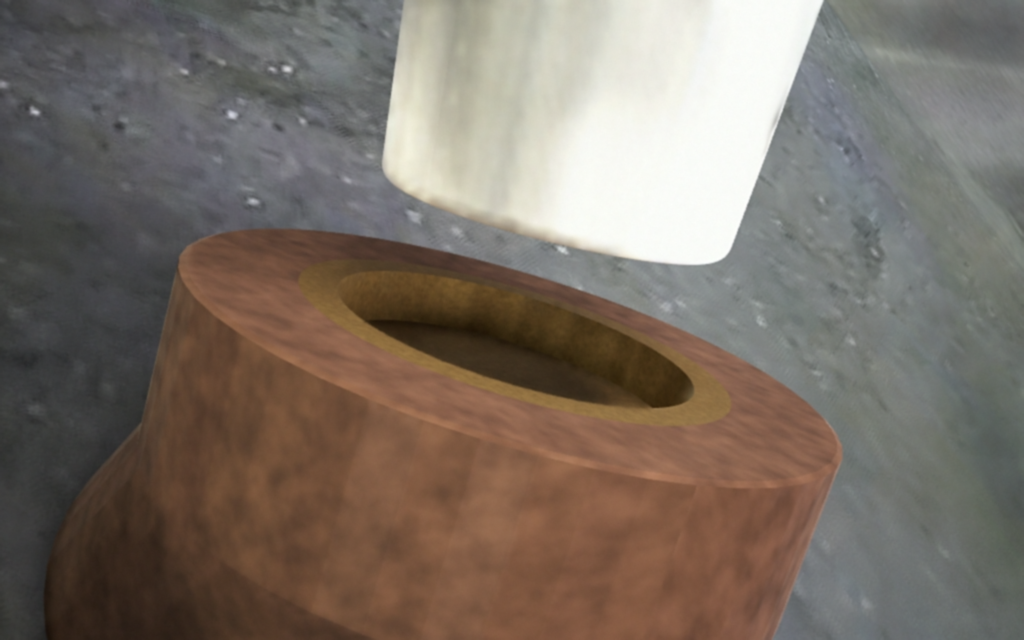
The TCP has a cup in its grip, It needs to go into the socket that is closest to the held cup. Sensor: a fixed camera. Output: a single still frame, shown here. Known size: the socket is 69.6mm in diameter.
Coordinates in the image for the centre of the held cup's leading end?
(553, 216)
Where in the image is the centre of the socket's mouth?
(517, 333)
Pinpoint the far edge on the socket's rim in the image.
(528, 297)
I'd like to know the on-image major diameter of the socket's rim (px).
371
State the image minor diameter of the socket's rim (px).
88
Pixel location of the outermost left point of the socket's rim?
(341, 279)
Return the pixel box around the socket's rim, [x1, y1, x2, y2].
[337, 271, 694, 408]
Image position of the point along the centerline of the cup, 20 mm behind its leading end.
(580, 109)
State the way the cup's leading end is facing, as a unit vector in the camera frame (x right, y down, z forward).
[-0.23, 0.94, 0.23]
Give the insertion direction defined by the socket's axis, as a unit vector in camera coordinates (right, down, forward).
[-0.28, 0.93, 0.23]
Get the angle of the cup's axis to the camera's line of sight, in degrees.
82.0
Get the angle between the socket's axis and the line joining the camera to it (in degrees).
76.5
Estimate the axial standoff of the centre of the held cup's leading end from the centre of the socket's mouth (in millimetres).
23.2
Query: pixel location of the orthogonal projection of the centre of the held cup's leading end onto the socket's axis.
(552, 216)
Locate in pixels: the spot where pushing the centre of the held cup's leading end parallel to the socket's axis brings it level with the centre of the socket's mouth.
(517, 333)
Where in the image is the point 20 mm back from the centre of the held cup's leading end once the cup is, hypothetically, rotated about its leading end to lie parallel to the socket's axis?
(585, 111)
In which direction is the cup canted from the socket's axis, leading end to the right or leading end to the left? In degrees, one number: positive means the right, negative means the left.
2.8
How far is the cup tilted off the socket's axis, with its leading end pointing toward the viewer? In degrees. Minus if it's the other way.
-0.4
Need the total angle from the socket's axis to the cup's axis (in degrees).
2.8
